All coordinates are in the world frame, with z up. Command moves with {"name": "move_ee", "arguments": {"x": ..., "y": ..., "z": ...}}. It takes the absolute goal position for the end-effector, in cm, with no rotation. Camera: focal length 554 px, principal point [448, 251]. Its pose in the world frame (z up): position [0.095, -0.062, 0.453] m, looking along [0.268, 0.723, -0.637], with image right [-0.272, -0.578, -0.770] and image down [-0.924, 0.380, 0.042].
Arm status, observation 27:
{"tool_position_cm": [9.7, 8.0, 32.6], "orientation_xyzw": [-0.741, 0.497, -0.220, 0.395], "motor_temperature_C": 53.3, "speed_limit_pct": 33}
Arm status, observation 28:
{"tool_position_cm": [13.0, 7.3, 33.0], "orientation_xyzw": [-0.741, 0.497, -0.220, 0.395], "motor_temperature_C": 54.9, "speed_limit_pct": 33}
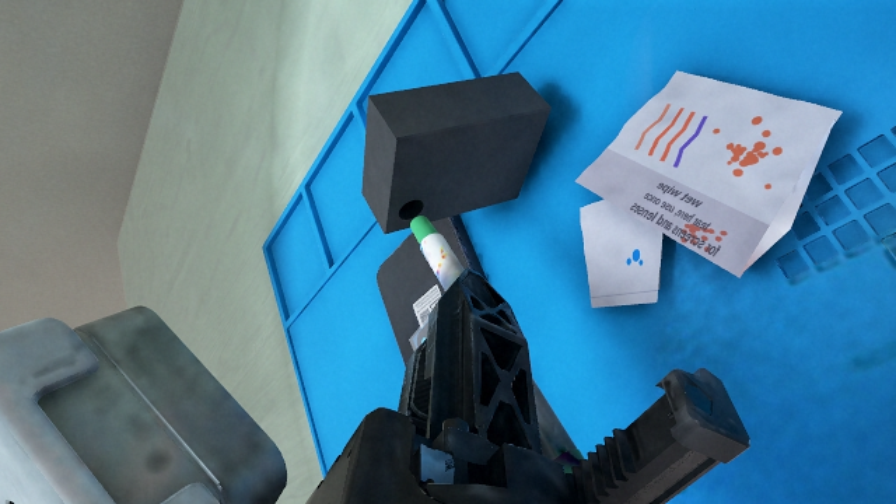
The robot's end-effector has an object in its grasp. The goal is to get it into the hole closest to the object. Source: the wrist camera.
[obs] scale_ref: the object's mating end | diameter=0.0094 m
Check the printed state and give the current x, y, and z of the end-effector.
[13.0, 7.3, 33.0]

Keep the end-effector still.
{"name": "move_ee", "arguments": {"x": 13.0, "y": 7.3, "z": 33.0}}

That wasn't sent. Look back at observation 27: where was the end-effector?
[9.7, 8.0, 32.6]

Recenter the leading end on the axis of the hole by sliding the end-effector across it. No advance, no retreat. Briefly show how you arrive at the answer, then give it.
Now at [13.0, 7.3, 33.0]
Move by [-0.1, 0.2, -0.3]
x: 13.0 - 0.1 = 12.9
y: 7.3 + 0.2 = 7.5
z: 33.0 - 0.3 = 32.7
=> {"name": "move_ee", "arguments": {"x": 12.9, "y": 7.5, "z": 32.7}}
